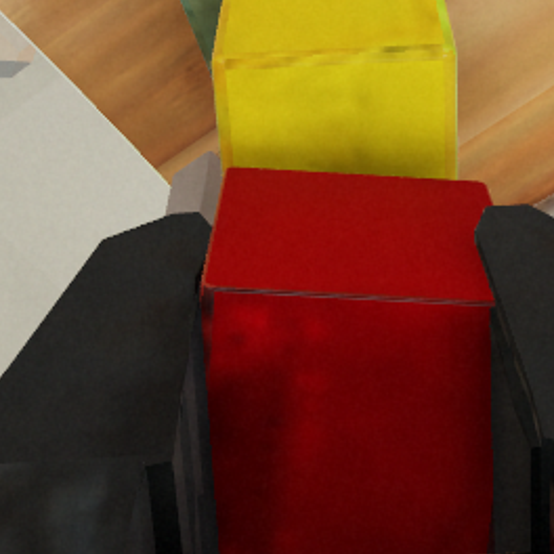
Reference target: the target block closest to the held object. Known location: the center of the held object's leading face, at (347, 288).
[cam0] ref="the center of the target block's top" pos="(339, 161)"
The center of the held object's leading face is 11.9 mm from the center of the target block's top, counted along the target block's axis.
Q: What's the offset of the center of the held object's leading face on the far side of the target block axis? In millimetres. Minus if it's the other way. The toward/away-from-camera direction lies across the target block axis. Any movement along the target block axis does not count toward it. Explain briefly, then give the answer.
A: Leading end at (347, 288), target block at (339, 161)
Gap along the axis ≈ 11.9 mm
Pushed straight on, it lands at (345, 226)
Its miss has a component of 64.4 px to the far side
Scale that way ≈ 6.98 px/mm
Offset = 64.4 / 6.98 = 9.2 mm
So: +9.2

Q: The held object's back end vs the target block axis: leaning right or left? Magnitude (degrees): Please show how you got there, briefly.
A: Leading end at (347, 288)
20 mm back along its center line: (350, 385)
If it were straight, that would be at (350, 418)
The difference has a component of 0.1 px right
At about 10.2 px/mm, that's 0.1 / 10.2 = 0.0 mm
Its back end leans asin(0.0 / 20) = 0° that way
So: 0°

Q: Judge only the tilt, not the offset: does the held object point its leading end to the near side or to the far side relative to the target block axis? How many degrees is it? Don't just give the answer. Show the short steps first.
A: If it were straight, the held object would be seen about 38° from end-on
It's seen about 27° from end-on
Its back end leans 38 - 27 = 11° to the near side, so its leading end points to the far side
So: Far side, 11°

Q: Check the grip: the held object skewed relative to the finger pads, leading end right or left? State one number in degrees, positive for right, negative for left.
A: 0

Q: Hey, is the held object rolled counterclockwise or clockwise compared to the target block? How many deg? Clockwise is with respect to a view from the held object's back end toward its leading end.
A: Clockwise, 7°

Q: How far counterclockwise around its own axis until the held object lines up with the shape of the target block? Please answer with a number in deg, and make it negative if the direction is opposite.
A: +7

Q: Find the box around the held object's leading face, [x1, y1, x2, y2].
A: [211, 164, 487, 405]

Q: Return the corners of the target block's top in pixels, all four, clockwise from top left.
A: (209, 59), (458, 48), (459, 256), (228, 267)

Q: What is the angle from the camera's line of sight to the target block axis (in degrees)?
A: 32°
